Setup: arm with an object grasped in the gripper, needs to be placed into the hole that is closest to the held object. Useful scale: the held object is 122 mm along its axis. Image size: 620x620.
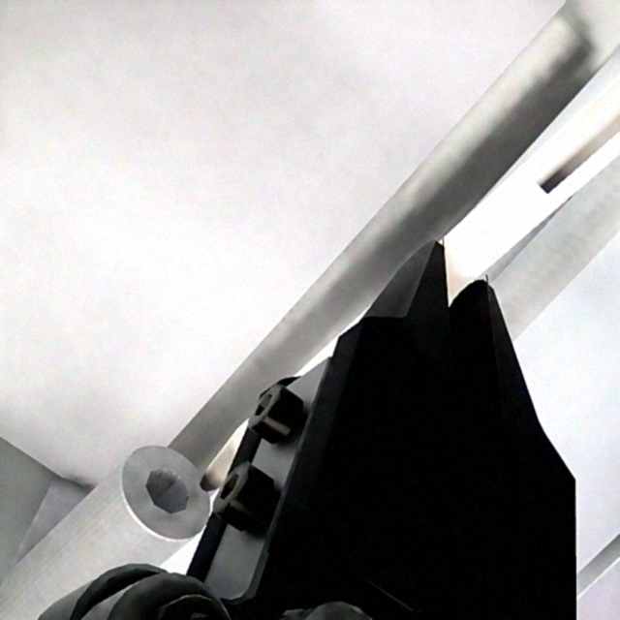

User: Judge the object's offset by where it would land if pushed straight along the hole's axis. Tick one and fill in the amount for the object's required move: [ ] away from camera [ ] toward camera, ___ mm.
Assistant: Toward camera, 6.9 mm
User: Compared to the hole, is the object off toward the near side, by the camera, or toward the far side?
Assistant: Toward the far side, 6.9 mm.
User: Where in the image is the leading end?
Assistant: (205, 485)
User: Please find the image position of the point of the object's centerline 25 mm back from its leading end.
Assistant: (285, 414)
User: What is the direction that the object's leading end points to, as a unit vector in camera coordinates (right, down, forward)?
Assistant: [-0.64, 0.63, 0.44]
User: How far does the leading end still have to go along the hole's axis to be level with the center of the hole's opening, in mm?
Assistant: 1.4 mm
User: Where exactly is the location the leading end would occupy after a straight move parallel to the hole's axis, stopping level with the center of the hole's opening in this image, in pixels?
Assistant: (201, 489)
